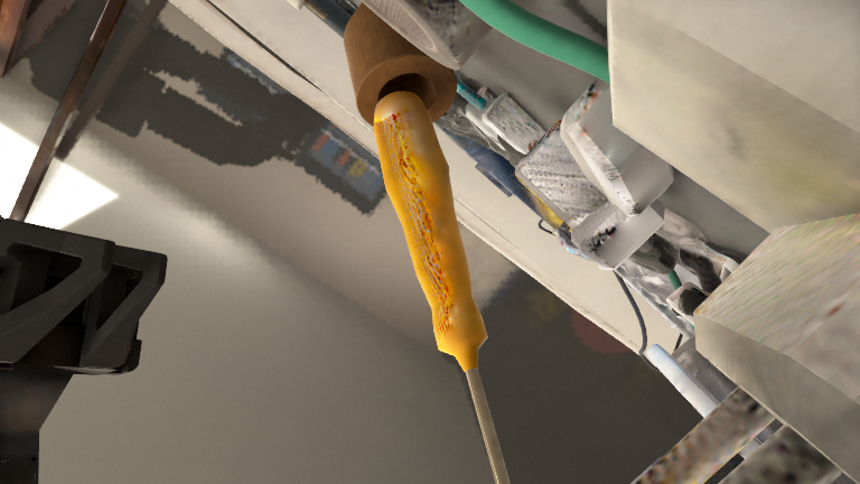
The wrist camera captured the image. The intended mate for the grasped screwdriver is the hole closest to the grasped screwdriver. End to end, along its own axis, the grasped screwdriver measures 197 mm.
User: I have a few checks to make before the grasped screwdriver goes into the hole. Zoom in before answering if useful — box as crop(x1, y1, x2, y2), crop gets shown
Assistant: crop(230, 0, 530, 300)
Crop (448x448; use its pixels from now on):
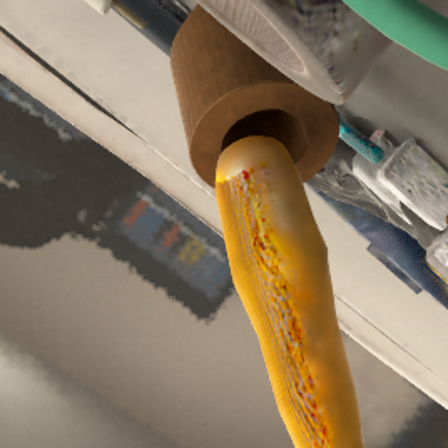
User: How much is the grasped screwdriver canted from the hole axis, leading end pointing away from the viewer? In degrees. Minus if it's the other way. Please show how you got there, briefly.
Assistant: Leading end at [250, 153]
50 mm back along its center line: [295, 325]
If it were straight, that would be at [295, 320]
The difference has a component of 4.4 px away from the viewer
At about 2.35 px/mm, that's 4.4 / 2.35 = 1.9 mm
Its back end leans asin(1.9 / 50) = 2° that way, so its leading end points toward the viewer
So: -2
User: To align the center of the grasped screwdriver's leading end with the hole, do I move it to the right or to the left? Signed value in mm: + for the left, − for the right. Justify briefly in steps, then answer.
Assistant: Leading end at [250, 153], hole at [265, 145]
Gap along the axis ≈ 1.6 mm
Pushed straight in, it lands at [249, 148]
Its miss has a component of 17.3 px to the left
Scale that way ≈ 4.0 px/mm
Offset = 17.3 / 4.0 = 4.3 mm
So: -4.3
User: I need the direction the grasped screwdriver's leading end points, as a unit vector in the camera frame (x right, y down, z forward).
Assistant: [-0.23, -0.87, 0.43]
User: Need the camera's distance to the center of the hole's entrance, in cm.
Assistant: 18.6 cm
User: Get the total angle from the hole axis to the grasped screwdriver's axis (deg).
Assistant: 2
